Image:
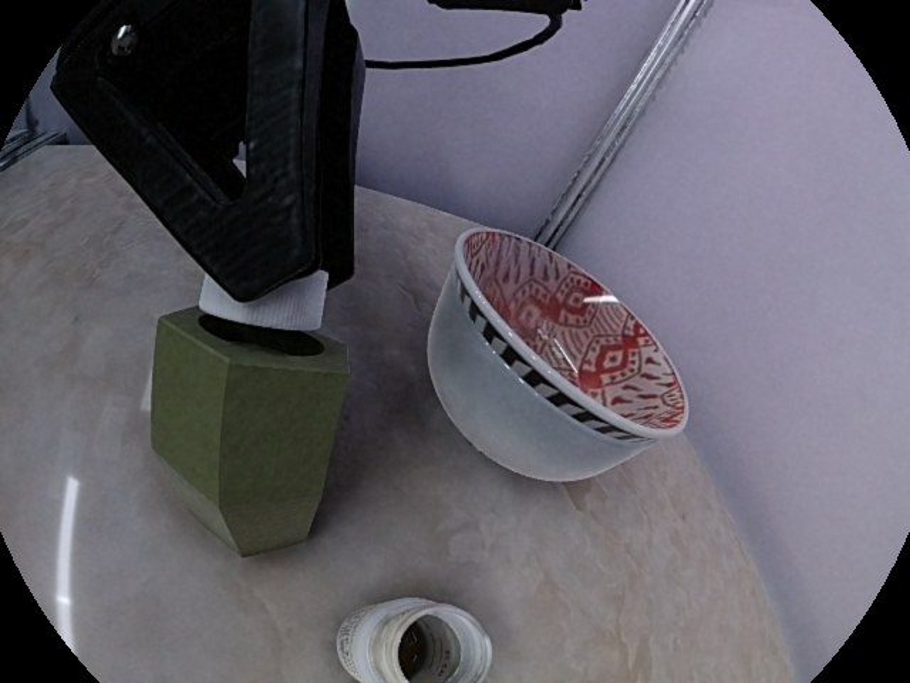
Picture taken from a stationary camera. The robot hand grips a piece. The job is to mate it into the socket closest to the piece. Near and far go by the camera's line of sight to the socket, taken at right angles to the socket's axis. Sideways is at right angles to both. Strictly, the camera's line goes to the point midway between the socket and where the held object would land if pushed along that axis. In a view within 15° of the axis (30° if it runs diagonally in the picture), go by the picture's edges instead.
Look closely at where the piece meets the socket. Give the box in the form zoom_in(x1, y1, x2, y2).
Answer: zoom_in(140, 220, 370, 450)
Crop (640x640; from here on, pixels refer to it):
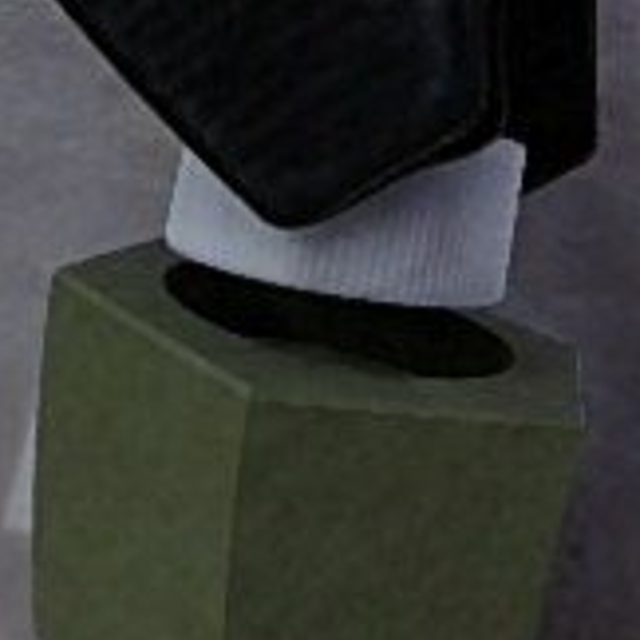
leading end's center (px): (334, 266)
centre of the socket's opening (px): (340, 312)
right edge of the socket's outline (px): (513, 352)
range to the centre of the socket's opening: 7.5 cm
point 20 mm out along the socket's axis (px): (410, 52)
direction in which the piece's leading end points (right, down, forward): [-0.23, 0.97, 0.09]
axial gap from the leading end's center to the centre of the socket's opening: 4 mm
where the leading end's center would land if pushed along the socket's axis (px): (323, 313)
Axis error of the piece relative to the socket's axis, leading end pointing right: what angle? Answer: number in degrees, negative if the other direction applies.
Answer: +3.6
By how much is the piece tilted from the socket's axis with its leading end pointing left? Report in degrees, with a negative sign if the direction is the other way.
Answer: -3.6
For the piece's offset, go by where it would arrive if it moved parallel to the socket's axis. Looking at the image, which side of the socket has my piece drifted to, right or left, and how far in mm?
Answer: Left, 1 mm
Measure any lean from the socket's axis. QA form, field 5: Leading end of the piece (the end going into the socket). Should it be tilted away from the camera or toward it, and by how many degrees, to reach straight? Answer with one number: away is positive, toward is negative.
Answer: 3.1°
